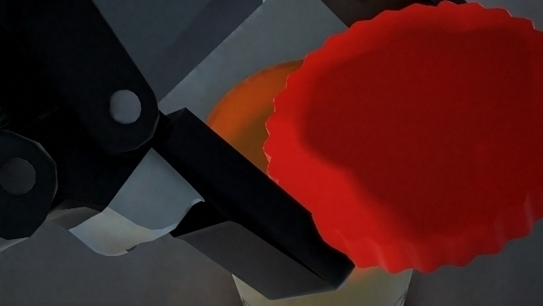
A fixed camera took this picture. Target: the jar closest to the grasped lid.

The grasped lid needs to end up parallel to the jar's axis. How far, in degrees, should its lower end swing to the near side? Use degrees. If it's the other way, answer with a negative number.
-7

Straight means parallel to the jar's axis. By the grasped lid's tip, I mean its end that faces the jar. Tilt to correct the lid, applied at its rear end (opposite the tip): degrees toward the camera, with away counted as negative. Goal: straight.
7°
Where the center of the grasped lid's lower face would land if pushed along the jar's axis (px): (418, 217)
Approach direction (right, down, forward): [0.09, 0.56, 0.82]
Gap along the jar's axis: 23.7 mm

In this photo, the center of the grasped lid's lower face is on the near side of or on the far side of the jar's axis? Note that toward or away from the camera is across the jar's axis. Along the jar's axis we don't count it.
Near side

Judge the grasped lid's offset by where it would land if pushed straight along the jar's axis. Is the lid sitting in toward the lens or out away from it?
in
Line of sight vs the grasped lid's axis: 41°

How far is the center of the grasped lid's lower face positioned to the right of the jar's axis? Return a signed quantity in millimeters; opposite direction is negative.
18.5

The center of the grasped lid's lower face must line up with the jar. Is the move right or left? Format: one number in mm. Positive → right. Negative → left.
-18.5

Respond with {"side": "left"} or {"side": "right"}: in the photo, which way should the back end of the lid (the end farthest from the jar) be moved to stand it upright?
{"side": "right"}

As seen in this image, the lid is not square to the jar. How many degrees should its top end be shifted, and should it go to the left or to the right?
14 degrees, to the right
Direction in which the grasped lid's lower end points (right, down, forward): [0.31, 0.64, 0.70]
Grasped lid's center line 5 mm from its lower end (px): (419, 123)
